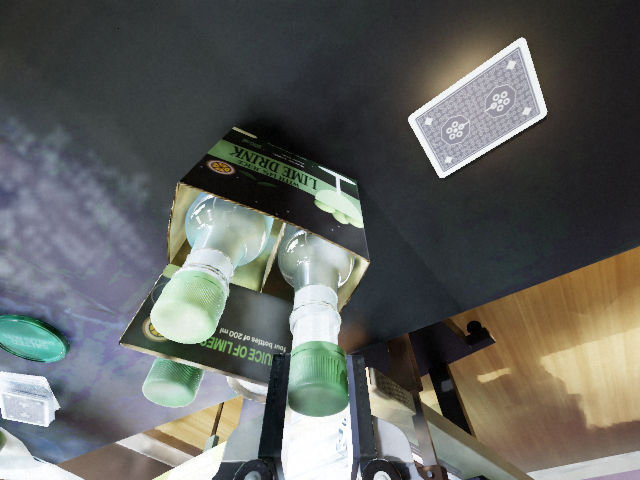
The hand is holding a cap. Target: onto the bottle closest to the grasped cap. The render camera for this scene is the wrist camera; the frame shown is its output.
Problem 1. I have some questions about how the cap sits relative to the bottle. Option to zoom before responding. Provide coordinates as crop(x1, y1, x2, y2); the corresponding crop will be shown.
crop(270, 290, 390, 410)
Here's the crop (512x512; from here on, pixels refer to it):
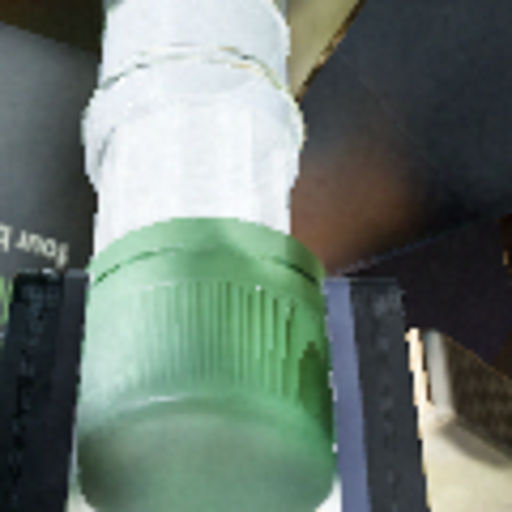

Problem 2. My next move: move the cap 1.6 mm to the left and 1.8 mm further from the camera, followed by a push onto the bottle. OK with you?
Yes. It's already straight, so go ahead.
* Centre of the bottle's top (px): (190, 271)
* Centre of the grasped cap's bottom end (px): (206, 292)
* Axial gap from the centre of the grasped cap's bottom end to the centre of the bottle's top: 3.7 mm
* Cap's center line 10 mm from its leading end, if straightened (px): (205, 387)
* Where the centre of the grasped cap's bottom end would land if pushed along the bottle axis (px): (206, 260)
